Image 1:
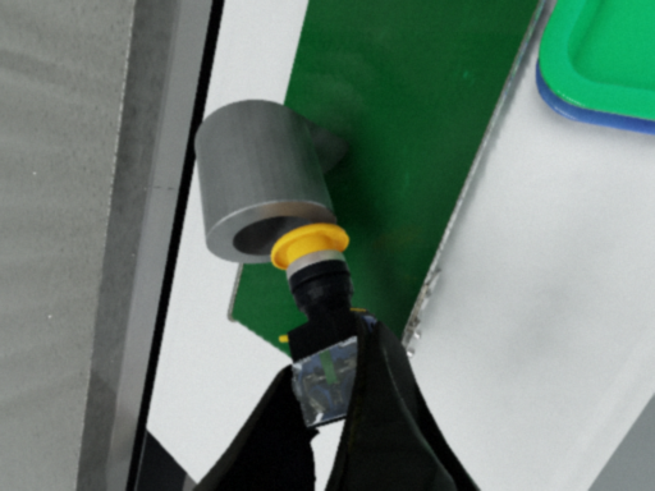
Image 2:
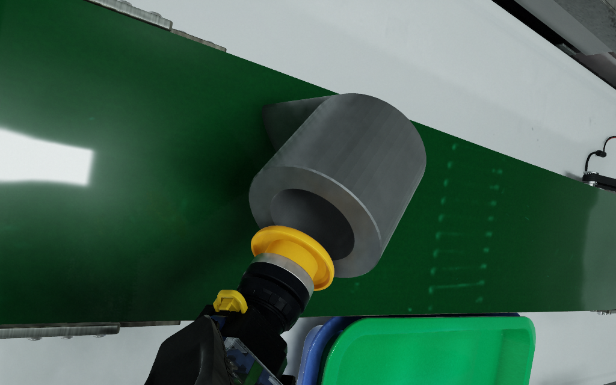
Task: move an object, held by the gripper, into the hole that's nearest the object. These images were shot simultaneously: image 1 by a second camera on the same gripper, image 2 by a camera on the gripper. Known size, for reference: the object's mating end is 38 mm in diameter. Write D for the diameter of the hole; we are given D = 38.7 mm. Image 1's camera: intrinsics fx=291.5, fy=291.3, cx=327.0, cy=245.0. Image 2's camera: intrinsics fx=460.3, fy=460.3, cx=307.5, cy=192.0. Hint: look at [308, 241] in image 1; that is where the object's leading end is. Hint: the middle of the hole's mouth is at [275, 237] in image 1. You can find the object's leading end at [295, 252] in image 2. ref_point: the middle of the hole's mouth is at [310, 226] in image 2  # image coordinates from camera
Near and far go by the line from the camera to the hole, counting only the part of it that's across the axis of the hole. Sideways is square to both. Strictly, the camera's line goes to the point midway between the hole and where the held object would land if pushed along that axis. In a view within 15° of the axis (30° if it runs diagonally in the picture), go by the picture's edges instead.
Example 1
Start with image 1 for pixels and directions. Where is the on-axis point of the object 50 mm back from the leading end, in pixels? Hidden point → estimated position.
[339, 344]
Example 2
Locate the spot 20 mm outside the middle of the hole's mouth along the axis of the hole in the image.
[283, 276]
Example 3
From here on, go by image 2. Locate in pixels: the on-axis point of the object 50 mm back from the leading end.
[238, 356]
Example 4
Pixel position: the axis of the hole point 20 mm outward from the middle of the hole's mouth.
[286, 261]
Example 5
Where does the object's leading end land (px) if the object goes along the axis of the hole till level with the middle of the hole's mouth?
[301, 244]
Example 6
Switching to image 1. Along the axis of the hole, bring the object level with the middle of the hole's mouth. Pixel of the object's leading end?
[306, 233]
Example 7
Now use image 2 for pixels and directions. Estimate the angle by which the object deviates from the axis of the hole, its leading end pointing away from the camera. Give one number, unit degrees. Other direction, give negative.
0
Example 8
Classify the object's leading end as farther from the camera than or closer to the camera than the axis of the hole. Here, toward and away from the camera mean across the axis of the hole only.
farther
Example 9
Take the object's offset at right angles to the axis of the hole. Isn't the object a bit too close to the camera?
No
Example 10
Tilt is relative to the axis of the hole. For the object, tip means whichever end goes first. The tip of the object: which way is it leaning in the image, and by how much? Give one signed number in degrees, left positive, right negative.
5°
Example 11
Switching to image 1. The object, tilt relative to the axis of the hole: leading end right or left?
left
